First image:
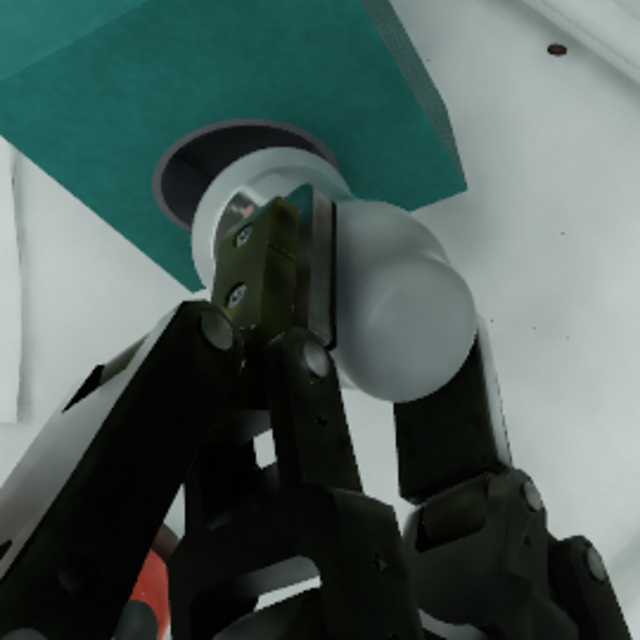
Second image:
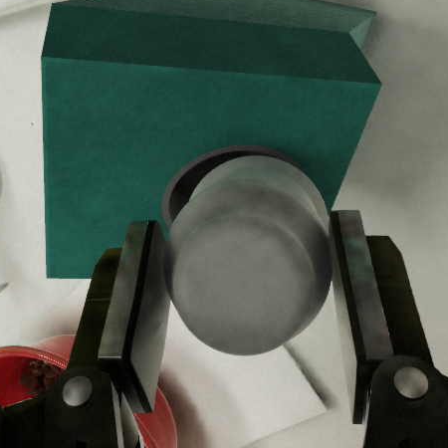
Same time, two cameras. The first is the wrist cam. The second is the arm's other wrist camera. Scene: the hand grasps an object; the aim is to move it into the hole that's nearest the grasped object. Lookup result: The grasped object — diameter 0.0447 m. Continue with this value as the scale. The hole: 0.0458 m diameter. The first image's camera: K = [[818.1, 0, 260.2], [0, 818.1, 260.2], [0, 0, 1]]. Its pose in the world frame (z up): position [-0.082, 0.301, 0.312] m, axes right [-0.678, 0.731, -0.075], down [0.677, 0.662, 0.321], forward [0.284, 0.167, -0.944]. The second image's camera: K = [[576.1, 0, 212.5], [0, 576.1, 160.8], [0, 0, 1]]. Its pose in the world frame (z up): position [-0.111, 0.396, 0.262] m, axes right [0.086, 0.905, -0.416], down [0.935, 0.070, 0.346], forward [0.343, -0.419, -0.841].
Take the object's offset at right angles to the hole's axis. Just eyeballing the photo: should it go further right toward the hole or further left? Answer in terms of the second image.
It should go further left.

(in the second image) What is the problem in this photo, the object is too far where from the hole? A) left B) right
B

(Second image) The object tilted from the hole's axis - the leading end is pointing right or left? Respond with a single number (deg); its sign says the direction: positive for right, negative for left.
5.4

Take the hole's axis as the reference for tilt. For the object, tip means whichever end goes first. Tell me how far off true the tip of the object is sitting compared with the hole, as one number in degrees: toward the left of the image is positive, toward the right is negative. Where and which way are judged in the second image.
-5.4°

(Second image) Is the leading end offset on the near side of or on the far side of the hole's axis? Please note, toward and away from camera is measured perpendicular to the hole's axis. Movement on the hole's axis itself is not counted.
near side

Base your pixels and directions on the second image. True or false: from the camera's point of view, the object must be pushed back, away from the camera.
True

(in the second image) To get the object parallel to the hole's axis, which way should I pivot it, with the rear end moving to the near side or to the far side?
far side

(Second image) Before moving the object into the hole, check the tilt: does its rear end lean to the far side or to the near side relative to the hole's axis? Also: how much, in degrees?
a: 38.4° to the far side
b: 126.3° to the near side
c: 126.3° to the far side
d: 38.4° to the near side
d
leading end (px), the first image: (274, 233)
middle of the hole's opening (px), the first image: (246, 186)
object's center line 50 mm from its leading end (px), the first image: (366, 300)
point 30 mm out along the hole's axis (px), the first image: (251, 278)
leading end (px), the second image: (255, 226)
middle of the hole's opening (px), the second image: (236, 203)
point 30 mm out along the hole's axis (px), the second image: (251, 272)
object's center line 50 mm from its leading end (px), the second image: (246, 265)
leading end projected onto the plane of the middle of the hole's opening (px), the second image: (247, 190)
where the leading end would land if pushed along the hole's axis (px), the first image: (270, 184)

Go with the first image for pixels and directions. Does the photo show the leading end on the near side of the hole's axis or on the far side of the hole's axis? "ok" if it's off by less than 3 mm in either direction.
ok
